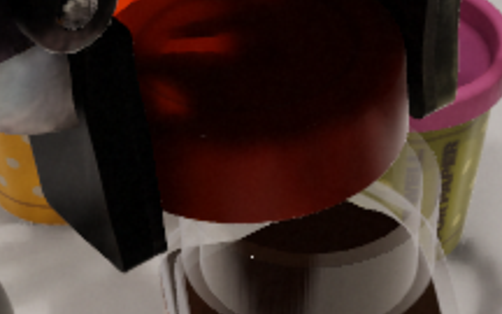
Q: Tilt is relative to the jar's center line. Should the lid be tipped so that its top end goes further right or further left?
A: right
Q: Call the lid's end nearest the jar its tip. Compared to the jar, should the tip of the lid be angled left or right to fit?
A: Left.
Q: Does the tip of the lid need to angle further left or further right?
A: Further left
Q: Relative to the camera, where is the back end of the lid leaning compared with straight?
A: Away from the camera
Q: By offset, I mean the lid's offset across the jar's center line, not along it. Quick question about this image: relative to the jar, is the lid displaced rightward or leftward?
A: It's displaced leftward.
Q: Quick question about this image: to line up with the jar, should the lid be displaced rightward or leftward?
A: It should be displaced rightward.
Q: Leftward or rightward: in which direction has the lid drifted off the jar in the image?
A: Leftward
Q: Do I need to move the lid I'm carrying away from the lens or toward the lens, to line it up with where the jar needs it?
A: I need to move it toward the lens.
